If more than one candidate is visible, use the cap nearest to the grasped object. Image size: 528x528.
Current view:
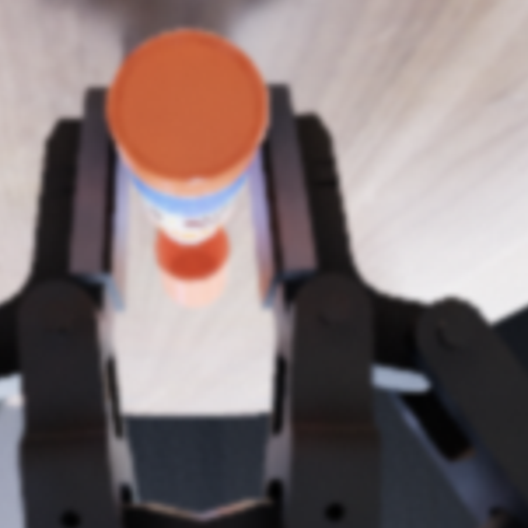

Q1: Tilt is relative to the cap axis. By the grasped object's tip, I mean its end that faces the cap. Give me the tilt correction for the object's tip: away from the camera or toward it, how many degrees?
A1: Toward the camera, 14°
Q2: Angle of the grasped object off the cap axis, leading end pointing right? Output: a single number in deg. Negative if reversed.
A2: 0
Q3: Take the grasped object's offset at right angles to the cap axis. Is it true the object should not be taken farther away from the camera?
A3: Yes
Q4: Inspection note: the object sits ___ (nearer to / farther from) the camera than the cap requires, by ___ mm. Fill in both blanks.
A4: Farther from, 3.9 mm
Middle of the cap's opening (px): (192, 246)
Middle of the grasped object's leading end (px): (189, 209)
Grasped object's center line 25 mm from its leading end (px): (189, 196)
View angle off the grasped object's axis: 8°
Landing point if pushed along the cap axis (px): (191, 236)
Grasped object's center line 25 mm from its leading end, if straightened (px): (186, 174)
